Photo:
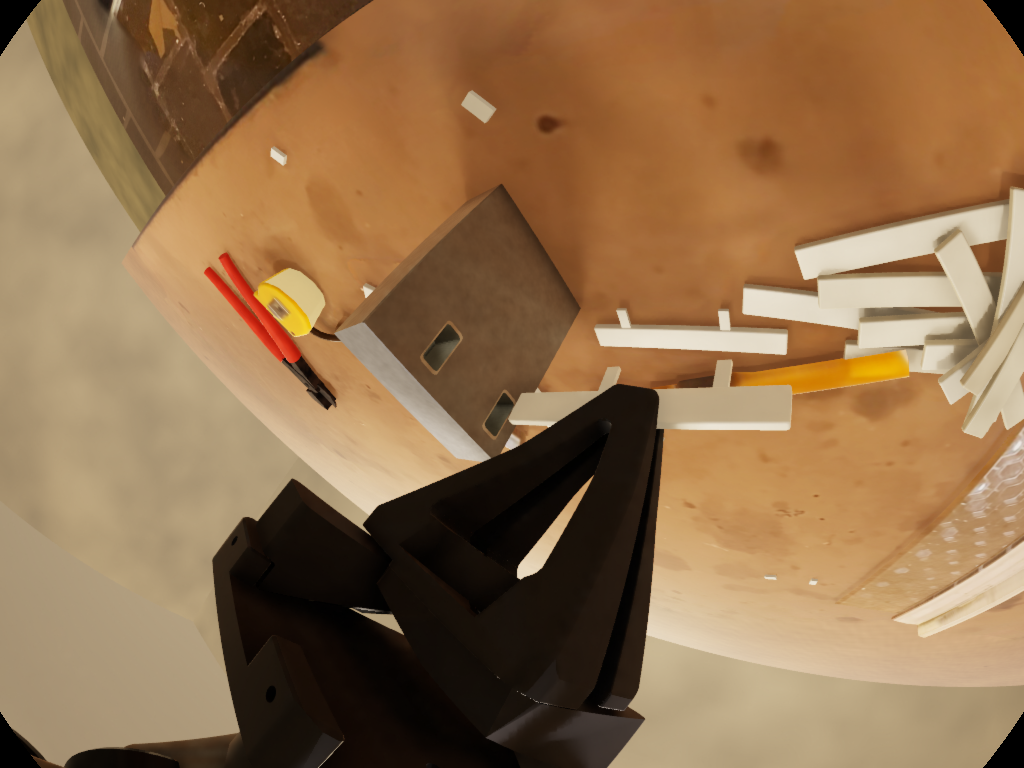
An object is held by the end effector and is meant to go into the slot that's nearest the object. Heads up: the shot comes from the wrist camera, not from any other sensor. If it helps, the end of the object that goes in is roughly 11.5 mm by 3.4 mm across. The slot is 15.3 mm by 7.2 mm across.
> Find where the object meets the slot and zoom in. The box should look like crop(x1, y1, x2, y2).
crop(460, 340, 590, 470)
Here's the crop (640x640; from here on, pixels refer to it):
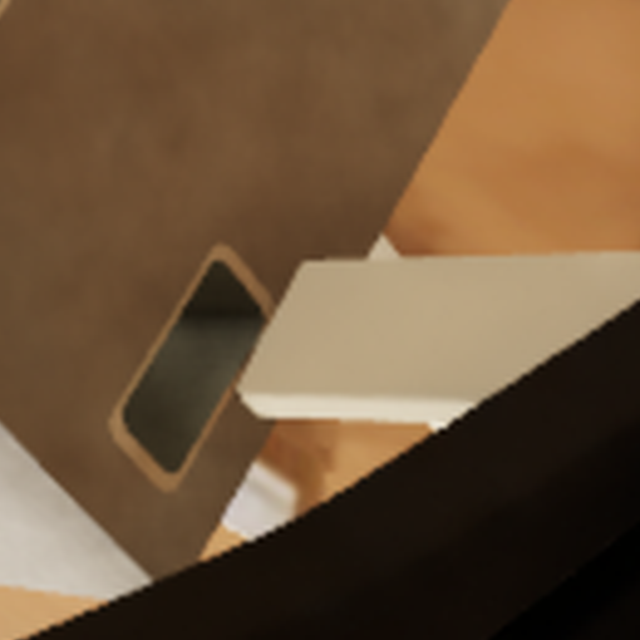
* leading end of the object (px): (278, 337)
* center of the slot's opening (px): (195, 366)
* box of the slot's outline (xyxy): [115, 252, 269, 482]
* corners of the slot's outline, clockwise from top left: (217, 252), (269, 316), (173, 482), (115, 419)
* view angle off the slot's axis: 45°
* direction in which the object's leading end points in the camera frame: [-0.74, 0.03, 0.67]
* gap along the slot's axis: 8 mm
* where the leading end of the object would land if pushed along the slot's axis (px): (192, 337)

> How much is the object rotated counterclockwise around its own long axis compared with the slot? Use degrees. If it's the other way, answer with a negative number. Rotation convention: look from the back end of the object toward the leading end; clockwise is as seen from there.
2

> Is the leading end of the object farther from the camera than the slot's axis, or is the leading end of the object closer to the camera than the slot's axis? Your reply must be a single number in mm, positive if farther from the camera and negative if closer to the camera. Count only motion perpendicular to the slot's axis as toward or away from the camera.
0
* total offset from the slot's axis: 2 mm
